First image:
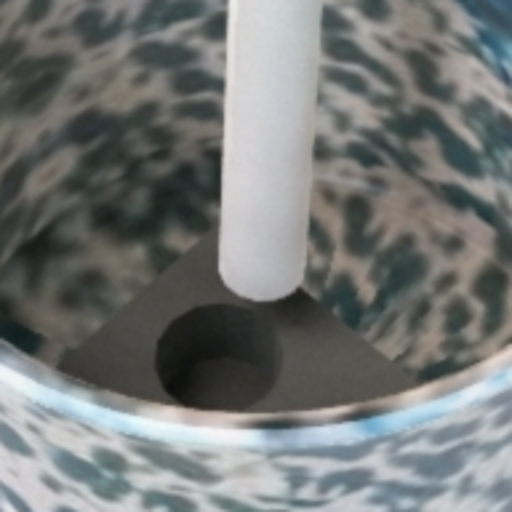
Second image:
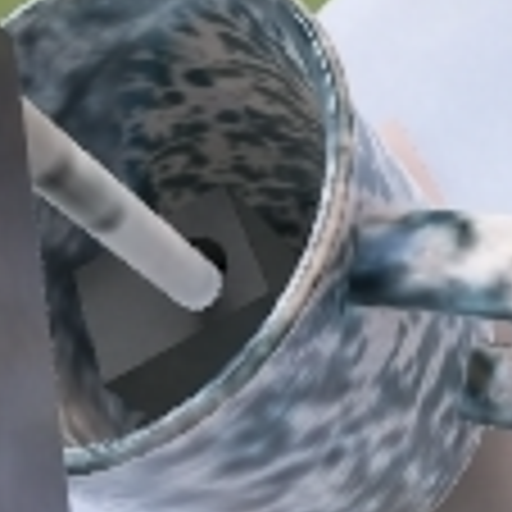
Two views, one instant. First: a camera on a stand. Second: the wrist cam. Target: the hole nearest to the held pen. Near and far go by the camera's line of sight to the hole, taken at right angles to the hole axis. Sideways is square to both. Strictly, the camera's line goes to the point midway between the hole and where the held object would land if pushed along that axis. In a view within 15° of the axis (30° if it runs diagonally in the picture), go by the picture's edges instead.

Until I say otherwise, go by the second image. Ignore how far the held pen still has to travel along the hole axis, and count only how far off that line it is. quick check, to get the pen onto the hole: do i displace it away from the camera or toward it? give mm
away from the camera, 8 mm
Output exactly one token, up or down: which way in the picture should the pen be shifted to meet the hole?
up
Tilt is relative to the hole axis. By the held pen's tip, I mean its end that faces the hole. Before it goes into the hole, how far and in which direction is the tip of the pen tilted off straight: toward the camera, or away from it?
7° away from the camera
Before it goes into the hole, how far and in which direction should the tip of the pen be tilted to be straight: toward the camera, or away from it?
7° toward the camera
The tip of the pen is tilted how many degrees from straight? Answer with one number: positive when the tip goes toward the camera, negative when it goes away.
-7°
